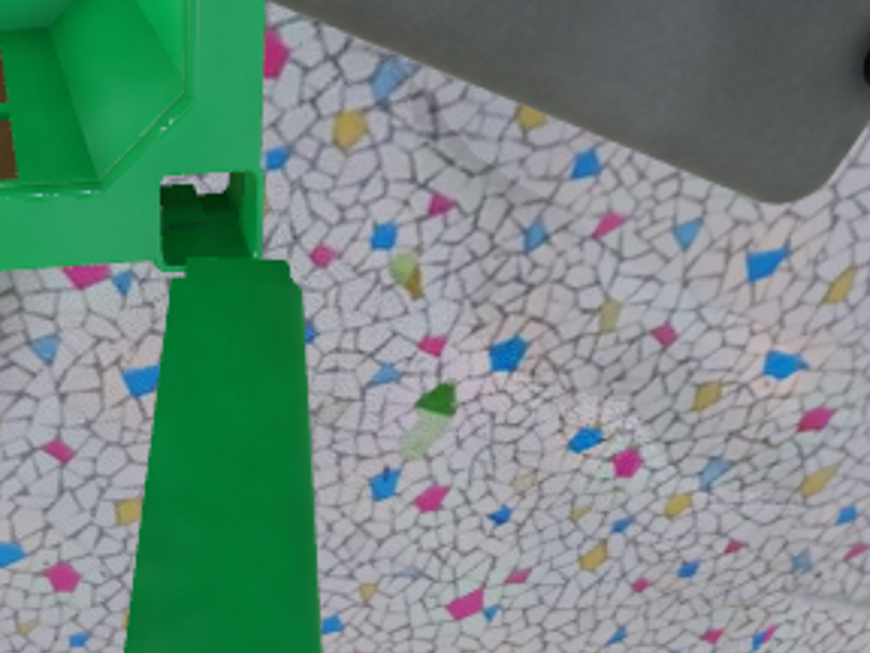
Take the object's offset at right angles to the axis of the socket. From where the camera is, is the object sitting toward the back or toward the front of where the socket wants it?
back
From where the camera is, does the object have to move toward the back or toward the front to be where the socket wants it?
front
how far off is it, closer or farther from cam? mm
farther, 1 mm
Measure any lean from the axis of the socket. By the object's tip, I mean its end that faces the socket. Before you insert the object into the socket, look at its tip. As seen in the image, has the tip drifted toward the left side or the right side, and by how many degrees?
The right side, 9.1 degrees
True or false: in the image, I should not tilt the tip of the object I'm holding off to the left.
False
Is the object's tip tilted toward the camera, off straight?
No.
